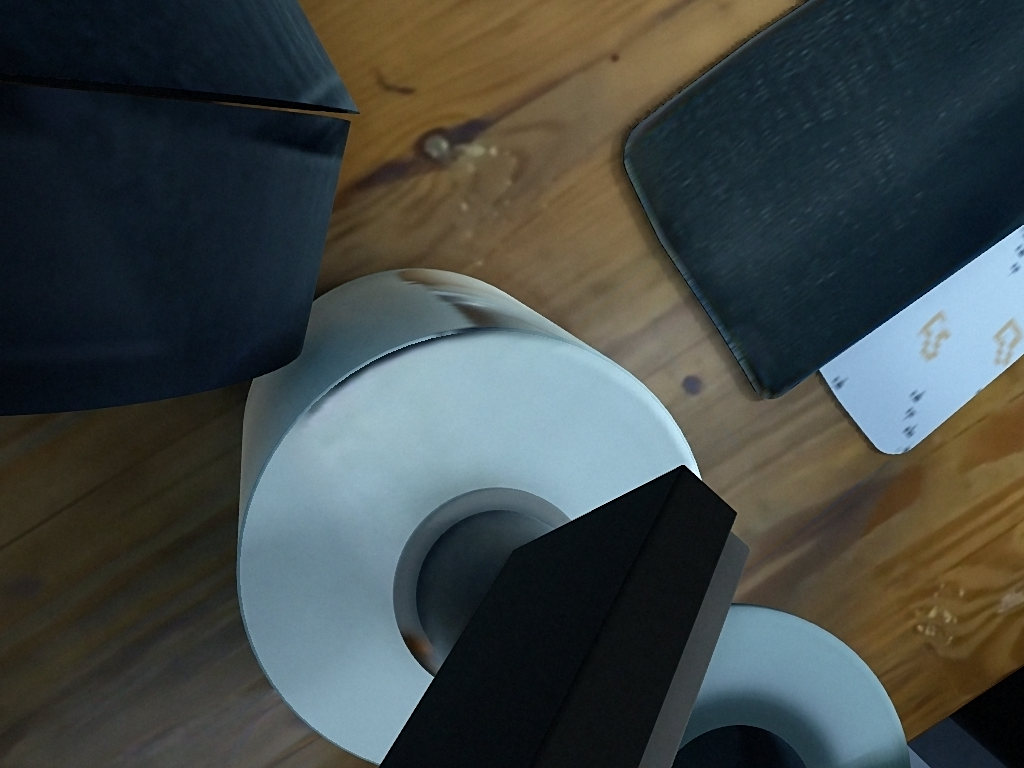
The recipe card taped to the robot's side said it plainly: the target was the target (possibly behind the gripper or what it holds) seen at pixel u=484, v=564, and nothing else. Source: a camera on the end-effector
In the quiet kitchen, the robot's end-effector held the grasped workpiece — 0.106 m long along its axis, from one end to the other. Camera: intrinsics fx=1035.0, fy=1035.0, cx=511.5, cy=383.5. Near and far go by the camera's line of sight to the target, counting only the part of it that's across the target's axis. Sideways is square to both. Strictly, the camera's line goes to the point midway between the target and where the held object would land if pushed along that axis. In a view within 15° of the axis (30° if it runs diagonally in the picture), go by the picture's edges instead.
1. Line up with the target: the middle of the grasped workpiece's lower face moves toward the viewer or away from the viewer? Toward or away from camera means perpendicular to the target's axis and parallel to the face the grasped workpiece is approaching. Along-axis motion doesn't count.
away
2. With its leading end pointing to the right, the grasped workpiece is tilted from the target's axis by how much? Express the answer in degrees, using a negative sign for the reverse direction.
-6
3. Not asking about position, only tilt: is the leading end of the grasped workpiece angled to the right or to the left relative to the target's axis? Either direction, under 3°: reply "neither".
left
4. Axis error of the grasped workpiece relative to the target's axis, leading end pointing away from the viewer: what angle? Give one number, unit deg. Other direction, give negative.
11
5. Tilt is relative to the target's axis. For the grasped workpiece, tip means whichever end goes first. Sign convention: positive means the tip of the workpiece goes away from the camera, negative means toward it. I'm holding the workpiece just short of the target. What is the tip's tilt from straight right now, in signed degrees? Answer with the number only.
11
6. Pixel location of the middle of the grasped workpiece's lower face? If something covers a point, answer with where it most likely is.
(494, 589)
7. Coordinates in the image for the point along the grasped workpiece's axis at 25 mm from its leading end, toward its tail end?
(525, 618)
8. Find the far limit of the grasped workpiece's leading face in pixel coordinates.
(538, 677)
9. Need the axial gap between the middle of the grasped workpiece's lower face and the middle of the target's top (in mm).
24.6
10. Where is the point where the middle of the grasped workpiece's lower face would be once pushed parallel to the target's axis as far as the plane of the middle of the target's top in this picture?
(472, 542)
